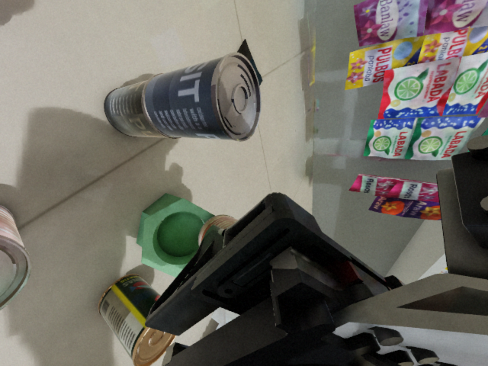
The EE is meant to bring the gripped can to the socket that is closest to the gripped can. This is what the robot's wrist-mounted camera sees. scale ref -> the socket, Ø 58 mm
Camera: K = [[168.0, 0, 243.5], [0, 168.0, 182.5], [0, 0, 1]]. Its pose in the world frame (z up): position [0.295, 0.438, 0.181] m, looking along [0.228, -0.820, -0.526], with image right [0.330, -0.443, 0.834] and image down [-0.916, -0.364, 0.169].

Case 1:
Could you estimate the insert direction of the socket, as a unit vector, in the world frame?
[0.00, -0.66, -0.75]

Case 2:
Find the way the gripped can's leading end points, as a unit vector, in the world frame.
[0.03, -0.58, -0.81]

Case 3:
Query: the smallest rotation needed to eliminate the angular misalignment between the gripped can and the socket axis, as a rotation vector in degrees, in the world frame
[-6, 1, -1]

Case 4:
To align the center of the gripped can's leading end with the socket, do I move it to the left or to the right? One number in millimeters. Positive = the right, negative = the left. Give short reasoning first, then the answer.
Leading end at (221, 237), socket at (181, 237)
Gap along the axis ≈ 4.7 mm
Pushed straight in, it lands at (220, 236)
Its miss has a component of 38.8 px to the right
Scale that way ≈ 0.88 px/mm
Offset = 38.8 / 0.88 = 44.1 mm
Answer: -44.1

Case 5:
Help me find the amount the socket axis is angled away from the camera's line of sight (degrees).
10 deg

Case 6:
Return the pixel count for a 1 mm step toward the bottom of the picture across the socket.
0.9

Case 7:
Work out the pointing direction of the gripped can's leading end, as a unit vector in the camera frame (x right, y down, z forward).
[-0.41, 0.05, 0.91]
